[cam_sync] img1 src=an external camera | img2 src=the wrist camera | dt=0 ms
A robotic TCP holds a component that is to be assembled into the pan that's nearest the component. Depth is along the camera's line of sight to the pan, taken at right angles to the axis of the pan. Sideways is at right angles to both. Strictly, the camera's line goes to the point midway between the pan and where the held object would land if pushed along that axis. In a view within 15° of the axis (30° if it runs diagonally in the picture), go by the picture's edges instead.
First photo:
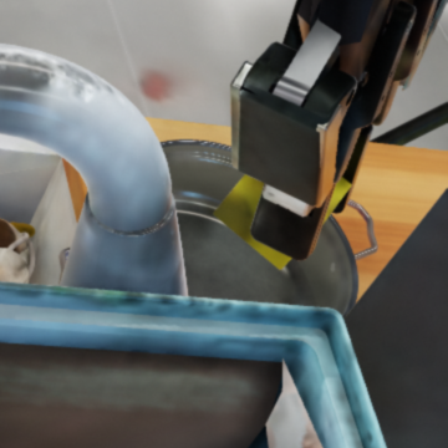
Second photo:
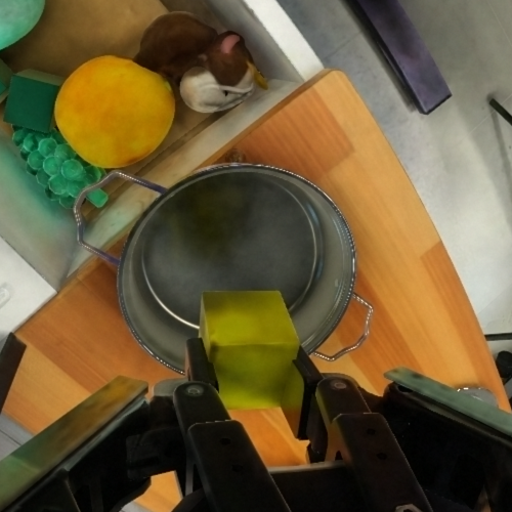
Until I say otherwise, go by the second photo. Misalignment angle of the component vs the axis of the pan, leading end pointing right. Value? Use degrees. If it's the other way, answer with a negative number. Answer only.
2
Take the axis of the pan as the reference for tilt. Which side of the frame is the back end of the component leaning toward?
Left
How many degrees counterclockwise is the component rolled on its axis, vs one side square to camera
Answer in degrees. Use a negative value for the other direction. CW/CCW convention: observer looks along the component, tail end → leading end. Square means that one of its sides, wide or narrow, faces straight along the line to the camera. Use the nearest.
-17
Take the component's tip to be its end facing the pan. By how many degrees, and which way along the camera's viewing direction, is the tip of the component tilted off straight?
7° toward the camera
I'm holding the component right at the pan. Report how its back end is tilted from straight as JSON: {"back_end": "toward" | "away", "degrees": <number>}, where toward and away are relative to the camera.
{"back_end": "away", "degrees": 7}
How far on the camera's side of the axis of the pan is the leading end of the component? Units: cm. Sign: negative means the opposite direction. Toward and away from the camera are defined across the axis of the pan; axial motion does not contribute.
-0.4
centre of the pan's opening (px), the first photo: (232, 238)
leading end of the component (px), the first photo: (261, 222)
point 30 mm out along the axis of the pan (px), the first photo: (265, 184)
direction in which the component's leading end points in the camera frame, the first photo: [-0.39, 0.64, 0.67]
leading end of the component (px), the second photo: (236, 323)
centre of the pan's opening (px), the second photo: (242, 286)
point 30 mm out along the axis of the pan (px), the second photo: (257, 325)
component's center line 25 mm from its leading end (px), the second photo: (248, 371)
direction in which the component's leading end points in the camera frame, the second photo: [-0.07, -0.55, 0.83]
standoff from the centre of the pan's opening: 1.9 cm
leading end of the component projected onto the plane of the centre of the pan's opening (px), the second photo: (229, 299)
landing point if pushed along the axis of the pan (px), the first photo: (241, 255)
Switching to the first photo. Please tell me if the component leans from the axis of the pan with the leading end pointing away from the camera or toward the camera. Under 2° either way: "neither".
neither
